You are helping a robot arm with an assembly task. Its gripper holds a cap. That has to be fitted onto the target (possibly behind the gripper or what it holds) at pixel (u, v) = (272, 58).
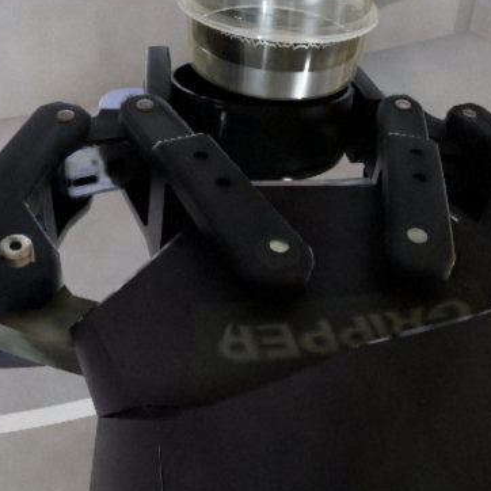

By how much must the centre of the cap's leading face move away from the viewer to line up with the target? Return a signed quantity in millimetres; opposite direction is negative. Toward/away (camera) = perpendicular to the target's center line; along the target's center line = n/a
-0.2

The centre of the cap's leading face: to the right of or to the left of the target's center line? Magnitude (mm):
Left, 2.5 mm

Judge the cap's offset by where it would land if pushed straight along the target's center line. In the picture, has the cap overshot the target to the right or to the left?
It has overshot to the left.
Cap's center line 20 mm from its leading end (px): (255, 141)
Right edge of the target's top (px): (355, 67)

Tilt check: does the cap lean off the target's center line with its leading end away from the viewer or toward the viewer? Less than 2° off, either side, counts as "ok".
Away

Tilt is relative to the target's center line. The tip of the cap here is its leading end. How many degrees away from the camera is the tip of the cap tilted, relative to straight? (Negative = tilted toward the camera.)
11°
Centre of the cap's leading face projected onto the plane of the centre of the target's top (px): (263, 57)
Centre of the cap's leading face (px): (261, 77)
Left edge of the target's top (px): (188, 48)
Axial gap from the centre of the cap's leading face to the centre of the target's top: 6.7 mm
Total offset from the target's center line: 2.5 mm
